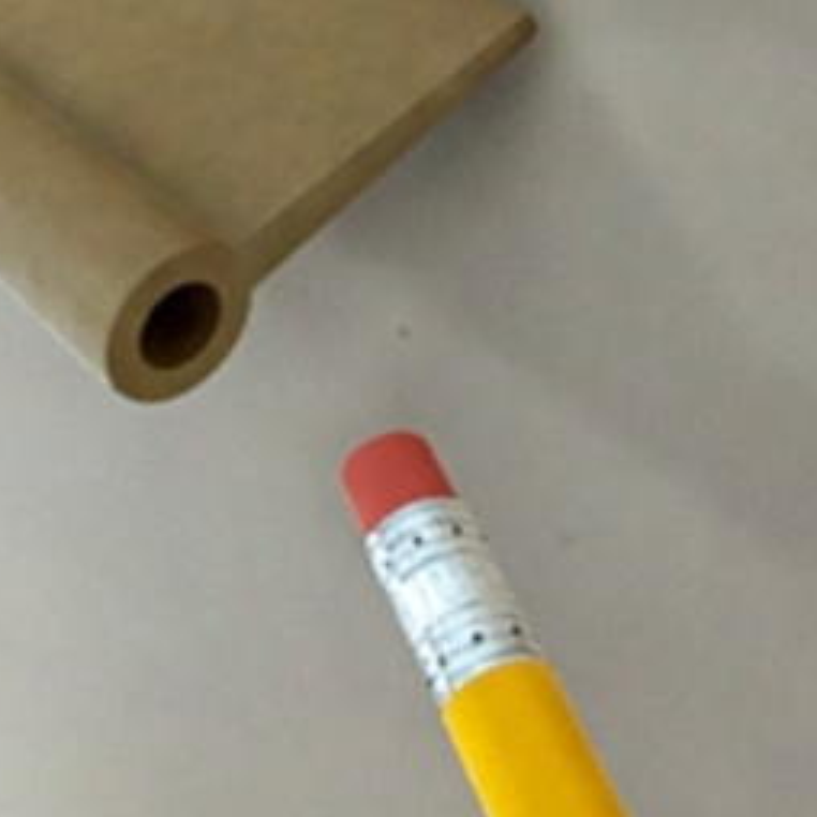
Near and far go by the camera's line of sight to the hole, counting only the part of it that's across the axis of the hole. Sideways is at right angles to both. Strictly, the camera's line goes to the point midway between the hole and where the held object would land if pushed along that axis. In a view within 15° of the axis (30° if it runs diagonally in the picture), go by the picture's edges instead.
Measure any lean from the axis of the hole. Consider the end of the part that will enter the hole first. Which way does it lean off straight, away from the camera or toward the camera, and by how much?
Away from the camera, 4°

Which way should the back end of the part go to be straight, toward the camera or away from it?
Away from the camera, by 4°.

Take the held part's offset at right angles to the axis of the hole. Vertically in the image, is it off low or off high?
High

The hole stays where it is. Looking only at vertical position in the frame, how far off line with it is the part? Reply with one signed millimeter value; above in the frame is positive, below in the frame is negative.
+2.2 mm

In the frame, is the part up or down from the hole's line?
It's up from the line in the frame.

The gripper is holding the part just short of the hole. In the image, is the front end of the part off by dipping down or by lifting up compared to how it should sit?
up

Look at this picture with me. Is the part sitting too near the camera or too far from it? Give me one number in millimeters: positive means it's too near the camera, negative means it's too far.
+8.7 mm
